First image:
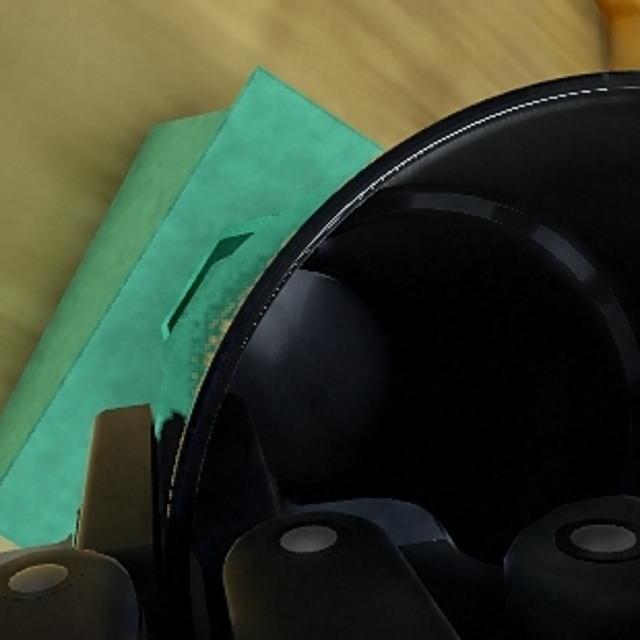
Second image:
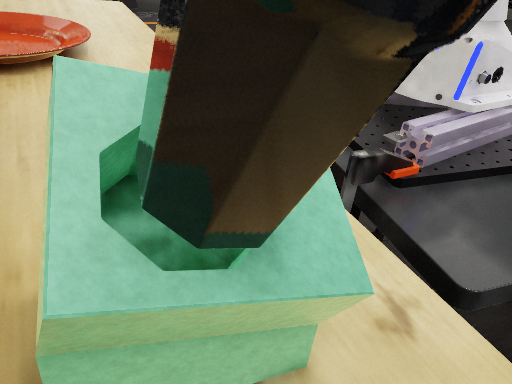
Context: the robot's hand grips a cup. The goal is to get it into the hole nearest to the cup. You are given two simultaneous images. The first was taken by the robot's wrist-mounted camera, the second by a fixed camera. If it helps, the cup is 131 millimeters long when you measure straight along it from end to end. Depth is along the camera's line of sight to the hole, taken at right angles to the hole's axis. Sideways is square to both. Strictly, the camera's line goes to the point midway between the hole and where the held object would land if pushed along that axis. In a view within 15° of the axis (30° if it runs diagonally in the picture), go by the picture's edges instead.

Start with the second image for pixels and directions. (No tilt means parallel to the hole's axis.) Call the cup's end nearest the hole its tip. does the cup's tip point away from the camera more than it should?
no
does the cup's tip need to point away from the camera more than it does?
yes
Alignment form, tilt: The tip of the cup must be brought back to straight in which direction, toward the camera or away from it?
The tip must be brought back 6° away from the camera.
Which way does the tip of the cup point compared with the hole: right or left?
Right
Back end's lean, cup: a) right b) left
b
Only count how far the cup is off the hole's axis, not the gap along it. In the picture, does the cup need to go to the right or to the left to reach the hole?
It needs to go to the left.
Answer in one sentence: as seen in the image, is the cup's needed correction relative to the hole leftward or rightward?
Its needed correction is leftward.
